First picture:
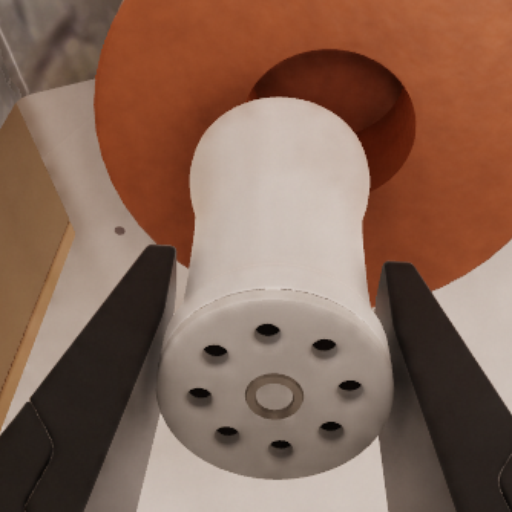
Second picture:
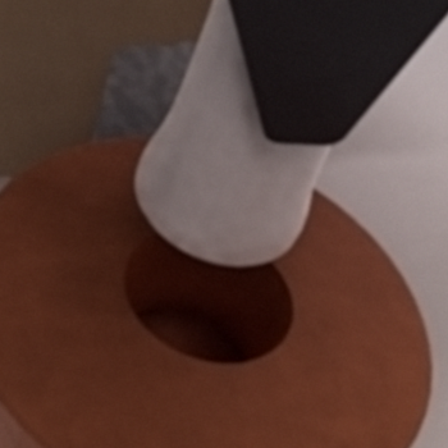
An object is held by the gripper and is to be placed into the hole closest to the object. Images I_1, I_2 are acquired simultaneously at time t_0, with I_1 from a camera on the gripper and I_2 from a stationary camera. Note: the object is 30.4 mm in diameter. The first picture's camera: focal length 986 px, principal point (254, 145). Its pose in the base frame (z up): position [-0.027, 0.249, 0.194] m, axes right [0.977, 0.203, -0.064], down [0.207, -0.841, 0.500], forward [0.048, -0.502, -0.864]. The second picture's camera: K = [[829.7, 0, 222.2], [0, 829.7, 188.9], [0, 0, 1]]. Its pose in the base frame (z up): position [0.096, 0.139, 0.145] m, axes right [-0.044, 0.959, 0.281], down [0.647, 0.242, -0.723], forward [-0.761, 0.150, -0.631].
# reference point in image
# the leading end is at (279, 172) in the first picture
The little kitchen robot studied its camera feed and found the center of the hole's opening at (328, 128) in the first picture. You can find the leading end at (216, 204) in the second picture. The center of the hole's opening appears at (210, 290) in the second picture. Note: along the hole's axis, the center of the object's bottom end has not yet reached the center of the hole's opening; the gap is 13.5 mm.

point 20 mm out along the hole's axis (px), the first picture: (328, 187)
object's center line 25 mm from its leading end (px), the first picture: (277, 255)
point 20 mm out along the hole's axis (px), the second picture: (243, 212)
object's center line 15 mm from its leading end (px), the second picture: (244, 141)
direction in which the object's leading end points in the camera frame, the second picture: [-0.32, 0.70, 0.64]
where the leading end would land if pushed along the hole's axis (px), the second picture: (196, 255)
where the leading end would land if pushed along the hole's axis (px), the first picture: (282, 134)
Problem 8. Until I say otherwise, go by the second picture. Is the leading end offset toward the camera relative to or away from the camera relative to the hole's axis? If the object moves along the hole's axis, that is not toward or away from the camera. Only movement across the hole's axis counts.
away
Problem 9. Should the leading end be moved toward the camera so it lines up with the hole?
yes
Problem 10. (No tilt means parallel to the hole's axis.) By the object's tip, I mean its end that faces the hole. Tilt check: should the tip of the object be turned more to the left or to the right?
right
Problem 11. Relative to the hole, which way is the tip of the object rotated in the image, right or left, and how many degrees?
Left, 2 degrees
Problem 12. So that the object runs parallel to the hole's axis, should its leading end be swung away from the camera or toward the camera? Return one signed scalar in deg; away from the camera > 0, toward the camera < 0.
-1
